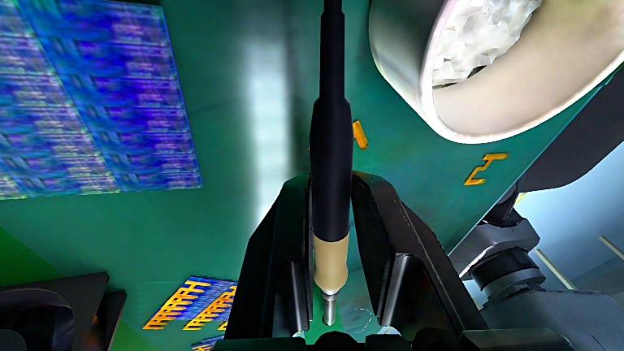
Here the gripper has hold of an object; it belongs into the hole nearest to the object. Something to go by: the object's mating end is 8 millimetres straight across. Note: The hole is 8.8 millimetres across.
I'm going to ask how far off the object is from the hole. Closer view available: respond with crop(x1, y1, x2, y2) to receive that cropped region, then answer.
crop(260, 251, 360, 351)
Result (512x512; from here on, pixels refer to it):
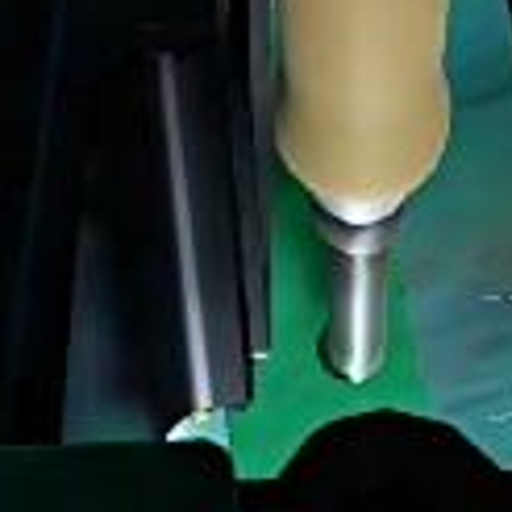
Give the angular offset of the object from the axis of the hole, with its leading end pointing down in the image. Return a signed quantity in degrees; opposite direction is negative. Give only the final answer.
+4
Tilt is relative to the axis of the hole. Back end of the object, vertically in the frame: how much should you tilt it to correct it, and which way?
4°, down
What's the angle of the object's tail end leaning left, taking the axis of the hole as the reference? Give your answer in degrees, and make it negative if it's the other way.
0
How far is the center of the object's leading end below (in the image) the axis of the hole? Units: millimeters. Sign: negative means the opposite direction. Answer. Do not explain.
+5
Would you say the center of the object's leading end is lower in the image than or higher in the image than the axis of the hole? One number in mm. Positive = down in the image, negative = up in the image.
+5
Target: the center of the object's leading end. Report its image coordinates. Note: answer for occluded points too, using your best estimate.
[356, 377]
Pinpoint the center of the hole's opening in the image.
[344, 347]
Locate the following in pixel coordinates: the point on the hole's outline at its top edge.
[343, 316]
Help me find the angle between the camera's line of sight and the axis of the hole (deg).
15 degrees
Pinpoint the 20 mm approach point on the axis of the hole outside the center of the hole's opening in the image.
[344, 305]
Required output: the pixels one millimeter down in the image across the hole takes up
7.2
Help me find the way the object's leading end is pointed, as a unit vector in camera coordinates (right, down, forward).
[0.04, 0.76, 0.65]
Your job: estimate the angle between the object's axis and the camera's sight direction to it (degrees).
19 degrees
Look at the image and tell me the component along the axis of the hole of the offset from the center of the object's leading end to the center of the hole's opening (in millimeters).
2 mm
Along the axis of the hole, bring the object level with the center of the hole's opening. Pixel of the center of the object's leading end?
[356, 381]
